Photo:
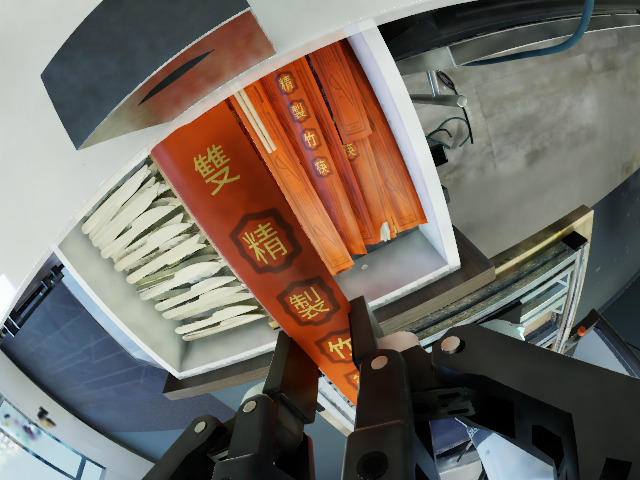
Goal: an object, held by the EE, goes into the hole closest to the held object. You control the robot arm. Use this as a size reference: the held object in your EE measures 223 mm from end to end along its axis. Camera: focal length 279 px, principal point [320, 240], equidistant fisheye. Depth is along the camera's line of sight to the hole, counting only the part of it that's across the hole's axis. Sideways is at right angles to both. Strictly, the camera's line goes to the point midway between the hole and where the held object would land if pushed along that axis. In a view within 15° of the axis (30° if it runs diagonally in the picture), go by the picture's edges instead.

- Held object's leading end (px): [182, 124]
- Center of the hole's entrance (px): [173, 77]
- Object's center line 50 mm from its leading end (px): [273, 261]
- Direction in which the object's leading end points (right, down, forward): [-0.47, -0.78, -0.41]
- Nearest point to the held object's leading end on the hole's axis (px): [197, 116]
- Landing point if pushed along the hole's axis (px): [158, 82]
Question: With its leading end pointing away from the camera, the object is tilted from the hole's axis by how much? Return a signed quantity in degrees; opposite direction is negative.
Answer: +3
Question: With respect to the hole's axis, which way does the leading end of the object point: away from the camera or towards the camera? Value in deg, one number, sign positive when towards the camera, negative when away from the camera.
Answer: -3
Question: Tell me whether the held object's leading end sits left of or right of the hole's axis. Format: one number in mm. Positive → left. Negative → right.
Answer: +4.6
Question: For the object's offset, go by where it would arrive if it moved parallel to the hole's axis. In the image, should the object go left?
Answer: No
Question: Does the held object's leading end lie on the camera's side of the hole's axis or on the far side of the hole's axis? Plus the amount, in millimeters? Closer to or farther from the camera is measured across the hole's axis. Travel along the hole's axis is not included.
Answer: Camera's side, 3.3 mm
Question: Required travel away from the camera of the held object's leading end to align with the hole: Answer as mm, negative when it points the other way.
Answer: +3.3
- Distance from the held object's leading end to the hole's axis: 5.6 mm
